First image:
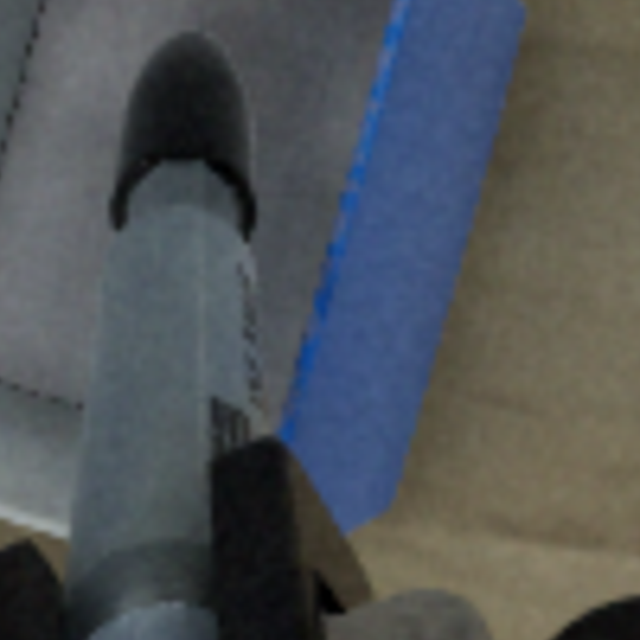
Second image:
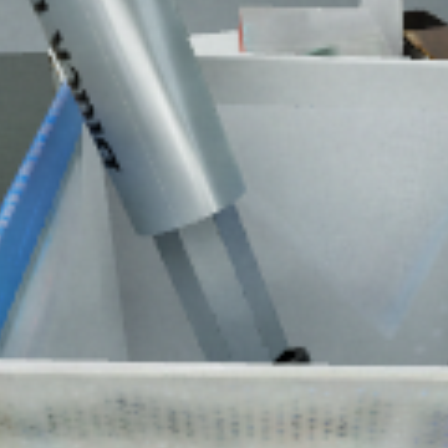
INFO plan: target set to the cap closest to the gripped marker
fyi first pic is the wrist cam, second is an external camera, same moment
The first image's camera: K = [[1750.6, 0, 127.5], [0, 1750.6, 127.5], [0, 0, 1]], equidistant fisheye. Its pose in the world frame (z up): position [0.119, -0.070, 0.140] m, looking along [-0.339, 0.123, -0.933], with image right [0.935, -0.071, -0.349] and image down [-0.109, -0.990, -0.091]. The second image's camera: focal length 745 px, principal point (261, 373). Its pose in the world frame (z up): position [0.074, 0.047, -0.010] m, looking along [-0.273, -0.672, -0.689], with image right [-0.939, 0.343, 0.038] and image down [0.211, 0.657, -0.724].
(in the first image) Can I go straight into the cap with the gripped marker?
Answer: Not yet. Swing the gripped marker's tail end 11° farther from the camera, pivoting on its leading end. Move the gripped marker 3 mm farther from the camera. Then slide it straight in.
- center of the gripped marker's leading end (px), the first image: (182, 211)
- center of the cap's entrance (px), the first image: (183, 215)
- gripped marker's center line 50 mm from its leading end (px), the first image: (180, 357)
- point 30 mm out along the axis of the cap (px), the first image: (177, 332)
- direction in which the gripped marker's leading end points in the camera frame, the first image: [0.03, -0.31, 0.95]
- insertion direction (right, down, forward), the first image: [0.06, -0.49, 0.87]
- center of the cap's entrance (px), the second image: (253, 369)
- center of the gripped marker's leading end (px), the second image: (249, 356)
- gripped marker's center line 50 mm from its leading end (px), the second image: (139, 94)
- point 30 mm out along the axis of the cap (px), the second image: (196, 221)
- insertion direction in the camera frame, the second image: [0.35, 0.91, 0.20]
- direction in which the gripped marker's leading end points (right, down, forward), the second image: [0.35, 0.85, 0.39]
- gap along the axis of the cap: 3 mm
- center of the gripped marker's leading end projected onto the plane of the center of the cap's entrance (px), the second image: (254, 371)
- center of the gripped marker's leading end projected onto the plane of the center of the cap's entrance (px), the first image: (183, 200)
